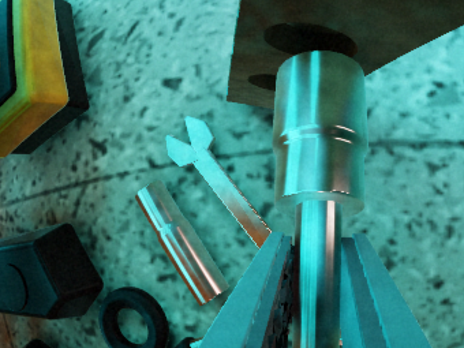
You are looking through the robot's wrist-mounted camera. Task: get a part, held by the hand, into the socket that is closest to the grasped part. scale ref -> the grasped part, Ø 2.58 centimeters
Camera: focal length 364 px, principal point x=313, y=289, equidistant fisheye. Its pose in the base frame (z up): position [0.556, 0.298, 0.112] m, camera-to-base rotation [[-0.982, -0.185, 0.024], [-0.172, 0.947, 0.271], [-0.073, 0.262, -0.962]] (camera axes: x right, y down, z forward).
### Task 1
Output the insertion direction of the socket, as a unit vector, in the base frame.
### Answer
[0.00, -1.00, 0.00]

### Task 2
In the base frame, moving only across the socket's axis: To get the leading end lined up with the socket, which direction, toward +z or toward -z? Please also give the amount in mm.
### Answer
+z, 3 mm

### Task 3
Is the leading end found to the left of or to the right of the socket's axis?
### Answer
right

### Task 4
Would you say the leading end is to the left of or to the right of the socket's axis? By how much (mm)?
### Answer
right, 5 mm

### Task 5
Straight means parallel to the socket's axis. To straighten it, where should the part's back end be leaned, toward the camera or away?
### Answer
It should be leaned away from the camera.

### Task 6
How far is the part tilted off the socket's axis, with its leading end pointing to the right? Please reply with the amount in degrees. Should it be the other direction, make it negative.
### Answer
-7.3
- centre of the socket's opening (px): x=310, y=43
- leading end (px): x=320, y=77
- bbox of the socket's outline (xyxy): [262, 22, 358, 60]
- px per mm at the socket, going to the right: 3.4
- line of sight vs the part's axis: 51.5°
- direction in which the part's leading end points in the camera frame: [0.01, -1.00, 0.09]
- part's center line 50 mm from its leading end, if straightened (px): x=292, y=238
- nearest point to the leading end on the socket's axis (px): x=304, y=72
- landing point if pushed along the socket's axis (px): x=326, y=48
